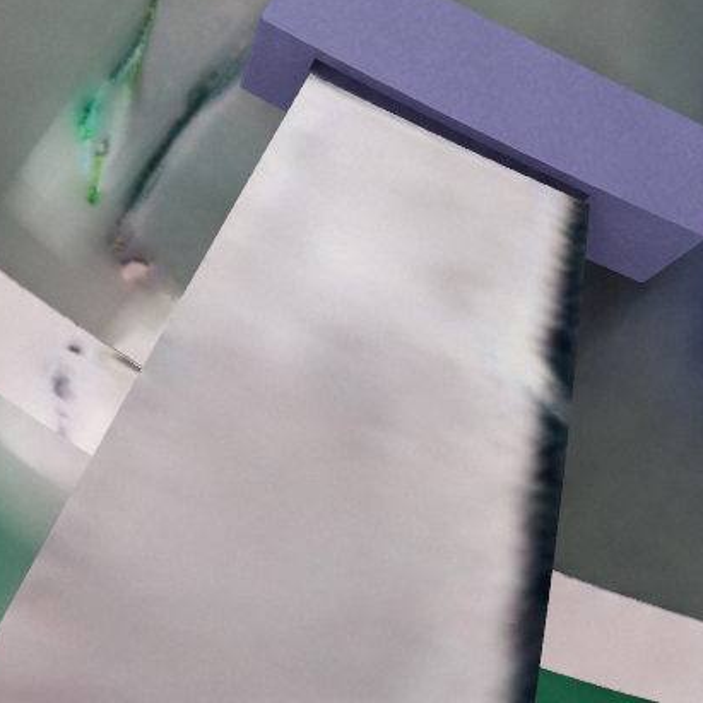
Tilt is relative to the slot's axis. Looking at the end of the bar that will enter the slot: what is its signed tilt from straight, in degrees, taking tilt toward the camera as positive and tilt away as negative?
-19°
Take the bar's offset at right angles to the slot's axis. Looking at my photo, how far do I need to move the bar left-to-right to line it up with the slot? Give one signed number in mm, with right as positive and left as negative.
-0.9 mm
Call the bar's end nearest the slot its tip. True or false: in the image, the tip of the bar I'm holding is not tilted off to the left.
False
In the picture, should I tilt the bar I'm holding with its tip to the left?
No
